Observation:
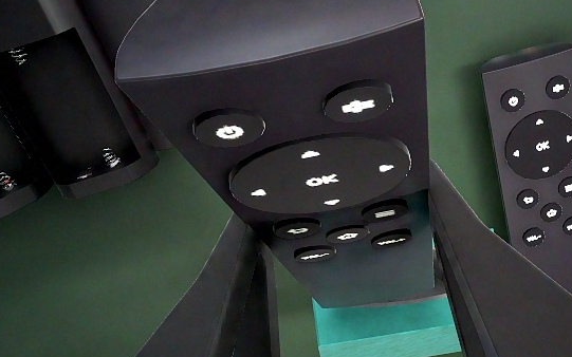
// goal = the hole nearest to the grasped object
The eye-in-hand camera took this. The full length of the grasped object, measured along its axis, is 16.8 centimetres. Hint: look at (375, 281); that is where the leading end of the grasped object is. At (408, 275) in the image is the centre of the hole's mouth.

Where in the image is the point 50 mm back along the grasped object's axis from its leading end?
(359, 245)
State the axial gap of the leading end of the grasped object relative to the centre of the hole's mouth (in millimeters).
12.4 mm
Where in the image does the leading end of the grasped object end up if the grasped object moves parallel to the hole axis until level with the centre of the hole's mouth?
(374, 292)
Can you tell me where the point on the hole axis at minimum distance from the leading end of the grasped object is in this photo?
(410, 264)
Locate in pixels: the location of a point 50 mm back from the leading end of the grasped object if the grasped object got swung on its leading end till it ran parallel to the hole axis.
(377, 224)
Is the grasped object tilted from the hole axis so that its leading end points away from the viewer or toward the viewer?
Away
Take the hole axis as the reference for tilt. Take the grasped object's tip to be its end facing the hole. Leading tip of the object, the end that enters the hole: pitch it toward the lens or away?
Toward the lens
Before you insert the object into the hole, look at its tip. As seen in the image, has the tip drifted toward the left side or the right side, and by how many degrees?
The right side, 5 degrees
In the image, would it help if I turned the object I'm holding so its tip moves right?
No
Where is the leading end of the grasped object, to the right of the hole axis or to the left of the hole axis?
Left
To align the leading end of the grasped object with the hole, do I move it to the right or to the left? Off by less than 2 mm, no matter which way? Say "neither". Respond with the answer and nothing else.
Right
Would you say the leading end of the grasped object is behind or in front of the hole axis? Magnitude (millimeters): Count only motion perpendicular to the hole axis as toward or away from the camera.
In front, 8.7 mm
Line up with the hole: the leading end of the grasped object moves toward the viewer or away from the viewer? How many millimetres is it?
Away, 8.7 mm
